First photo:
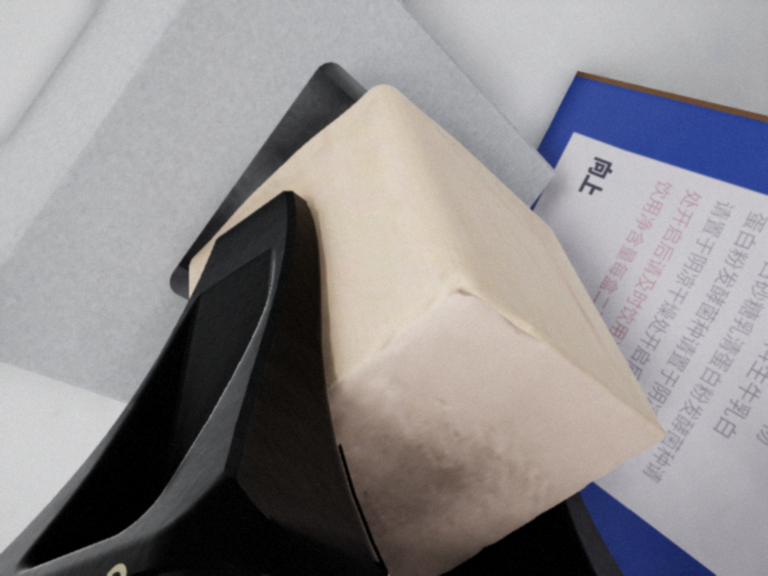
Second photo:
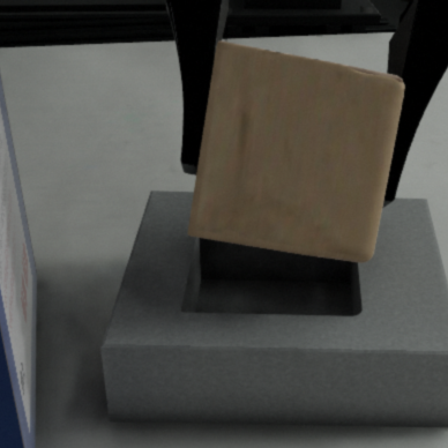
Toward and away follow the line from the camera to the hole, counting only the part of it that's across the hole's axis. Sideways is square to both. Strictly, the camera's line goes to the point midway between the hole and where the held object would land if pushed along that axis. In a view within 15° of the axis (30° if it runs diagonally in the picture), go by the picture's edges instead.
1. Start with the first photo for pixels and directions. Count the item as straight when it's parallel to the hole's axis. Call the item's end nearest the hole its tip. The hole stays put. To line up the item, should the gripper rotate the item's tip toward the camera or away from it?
Rotate the tip 8° toward the camera.
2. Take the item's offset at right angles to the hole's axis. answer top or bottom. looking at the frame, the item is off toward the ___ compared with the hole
top
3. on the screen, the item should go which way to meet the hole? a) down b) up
a
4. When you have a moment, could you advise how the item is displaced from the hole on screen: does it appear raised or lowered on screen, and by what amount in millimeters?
Raised, 3.7 mm
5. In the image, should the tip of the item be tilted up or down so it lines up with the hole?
down
